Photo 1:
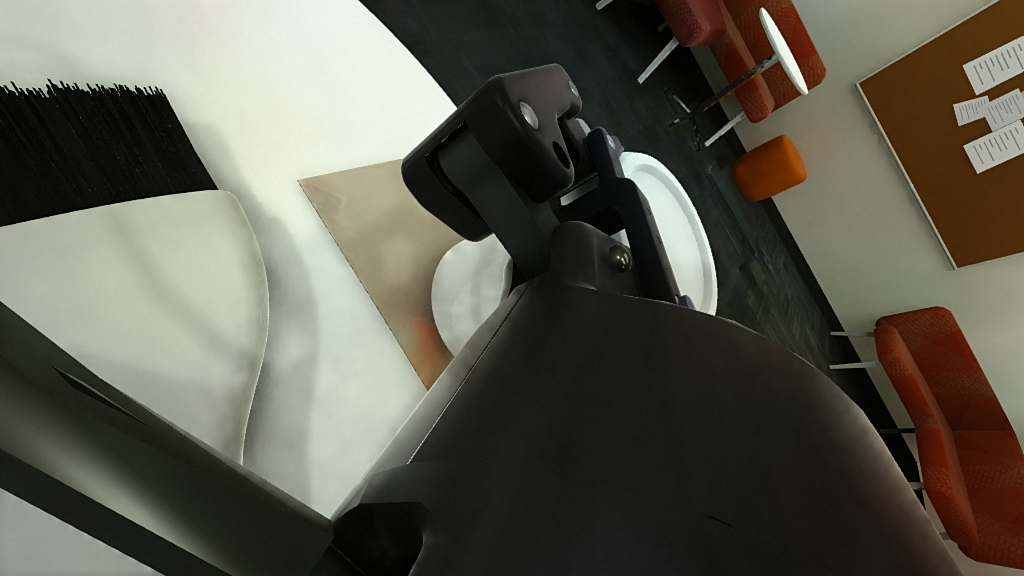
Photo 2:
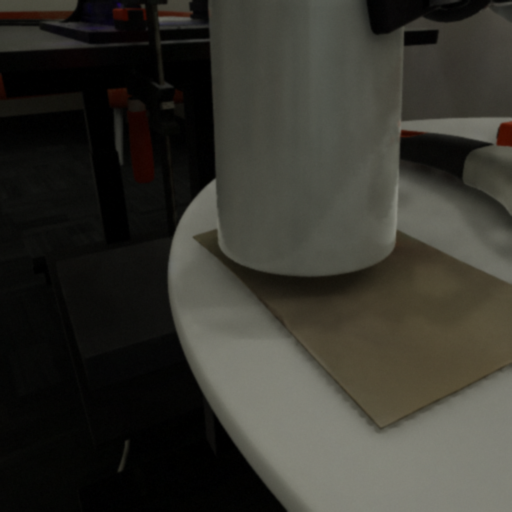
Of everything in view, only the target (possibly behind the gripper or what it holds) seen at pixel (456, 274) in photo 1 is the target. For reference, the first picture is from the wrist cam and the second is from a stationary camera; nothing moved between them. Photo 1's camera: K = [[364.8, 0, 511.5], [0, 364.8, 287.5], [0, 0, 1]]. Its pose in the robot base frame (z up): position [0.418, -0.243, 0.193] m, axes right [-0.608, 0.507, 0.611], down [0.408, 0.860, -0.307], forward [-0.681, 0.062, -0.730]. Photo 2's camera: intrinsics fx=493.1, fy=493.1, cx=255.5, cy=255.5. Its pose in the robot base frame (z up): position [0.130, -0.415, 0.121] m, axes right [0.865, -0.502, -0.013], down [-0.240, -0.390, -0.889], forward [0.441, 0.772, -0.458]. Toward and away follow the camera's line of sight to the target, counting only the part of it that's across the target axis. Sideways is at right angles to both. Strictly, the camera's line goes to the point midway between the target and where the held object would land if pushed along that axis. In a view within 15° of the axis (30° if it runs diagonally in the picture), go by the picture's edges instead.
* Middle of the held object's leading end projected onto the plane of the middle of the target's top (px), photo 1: [487, 309]
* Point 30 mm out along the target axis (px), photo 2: [356, 214]
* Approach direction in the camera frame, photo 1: [-0.61, 0.31, 0.73]
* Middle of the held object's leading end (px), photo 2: [304, 239]
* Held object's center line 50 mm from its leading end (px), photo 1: [548, 286]
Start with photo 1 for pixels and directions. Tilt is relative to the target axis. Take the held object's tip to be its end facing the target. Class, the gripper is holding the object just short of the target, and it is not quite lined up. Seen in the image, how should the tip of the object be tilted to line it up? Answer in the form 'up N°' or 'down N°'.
down 3°
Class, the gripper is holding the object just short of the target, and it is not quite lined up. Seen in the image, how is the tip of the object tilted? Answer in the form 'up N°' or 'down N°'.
up 3°
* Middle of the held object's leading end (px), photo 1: [494, 306]
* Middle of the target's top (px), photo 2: [351, 271]
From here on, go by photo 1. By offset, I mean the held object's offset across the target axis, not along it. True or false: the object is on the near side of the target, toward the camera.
False
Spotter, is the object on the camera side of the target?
No
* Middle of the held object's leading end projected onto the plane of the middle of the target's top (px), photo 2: [304, 251]
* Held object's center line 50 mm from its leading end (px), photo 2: [305, 143]
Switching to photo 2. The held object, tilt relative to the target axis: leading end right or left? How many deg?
Right, 2°
